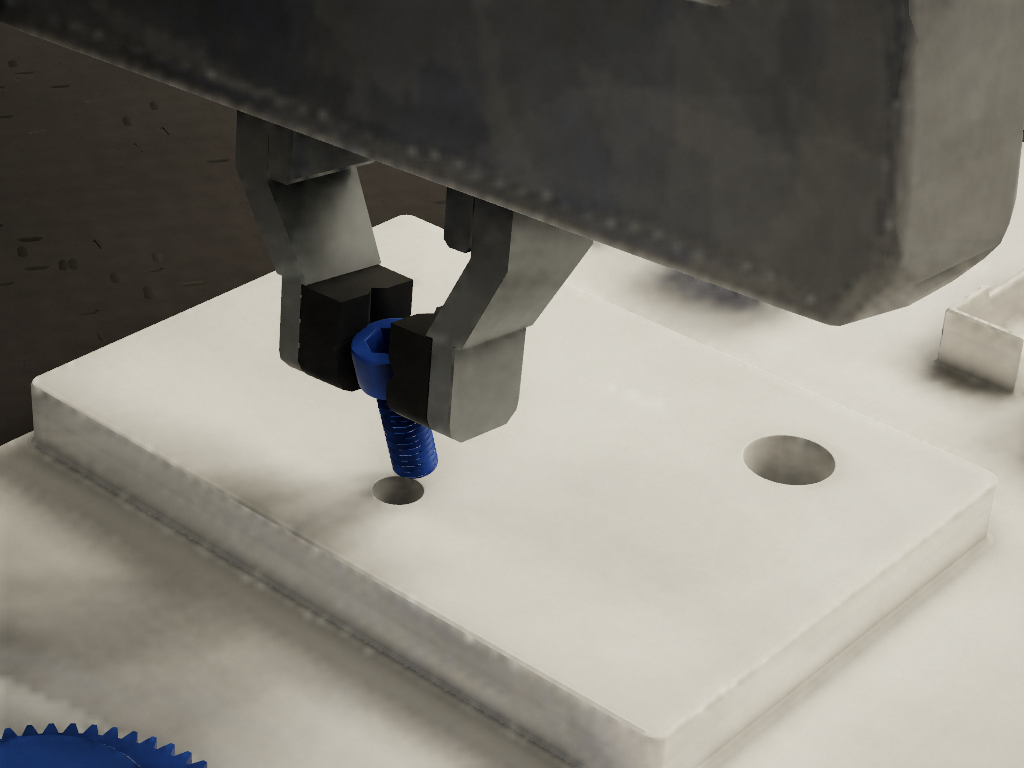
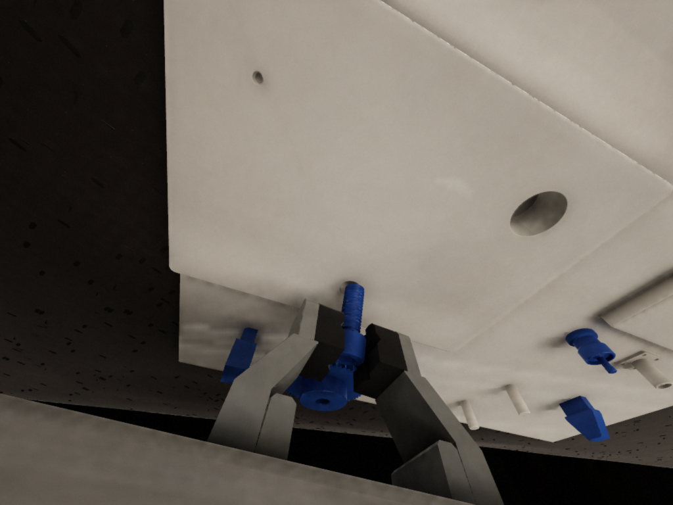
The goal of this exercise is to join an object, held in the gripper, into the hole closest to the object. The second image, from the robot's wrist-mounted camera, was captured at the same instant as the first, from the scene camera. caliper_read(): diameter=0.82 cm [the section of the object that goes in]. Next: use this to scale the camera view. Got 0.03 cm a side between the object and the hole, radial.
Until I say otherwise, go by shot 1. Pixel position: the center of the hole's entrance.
(397, 489)
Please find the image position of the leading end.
(415, 464)
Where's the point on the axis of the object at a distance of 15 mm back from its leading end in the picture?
(401, 400)
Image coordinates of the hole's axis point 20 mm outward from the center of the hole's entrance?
(401, 392)
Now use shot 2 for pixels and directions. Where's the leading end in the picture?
(354, 289)
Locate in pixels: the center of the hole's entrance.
(349, 288)
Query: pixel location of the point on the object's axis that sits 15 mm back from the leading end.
(350, 322)
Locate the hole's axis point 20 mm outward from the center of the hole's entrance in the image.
(350, 327)
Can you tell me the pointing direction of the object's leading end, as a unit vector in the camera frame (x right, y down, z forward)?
[0.17, -0.74, 0.65]
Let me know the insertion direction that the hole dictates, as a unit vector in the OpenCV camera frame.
[0.03, -0.59, 0.80]
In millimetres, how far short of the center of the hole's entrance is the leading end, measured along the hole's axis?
3.7 mm
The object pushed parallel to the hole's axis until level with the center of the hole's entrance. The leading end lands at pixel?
(354, 283)
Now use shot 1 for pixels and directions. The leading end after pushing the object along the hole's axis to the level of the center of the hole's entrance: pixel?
(415, 482)
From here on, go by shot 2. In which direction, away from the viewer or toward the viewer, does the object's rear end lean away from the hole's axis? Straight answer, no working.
away
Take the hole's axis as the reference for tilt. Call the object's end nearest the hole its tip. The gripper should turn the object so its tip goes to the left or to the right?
So the tip goes to the left.
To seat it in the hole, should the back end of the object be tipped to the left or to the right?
right
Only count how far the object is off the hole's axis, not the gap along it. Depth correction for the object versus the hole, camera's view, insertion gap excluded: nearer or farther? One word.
farther
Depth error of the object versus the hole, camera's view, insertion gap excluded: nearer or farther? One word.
nearer
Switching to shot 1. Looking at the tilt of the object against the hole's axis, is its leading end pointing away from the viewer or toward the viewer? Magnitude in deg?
9 degrees away
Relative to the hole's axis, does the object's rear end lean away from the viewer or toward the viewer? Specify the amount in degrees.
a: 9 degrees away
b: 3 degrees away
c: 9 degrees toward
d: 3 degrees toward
c
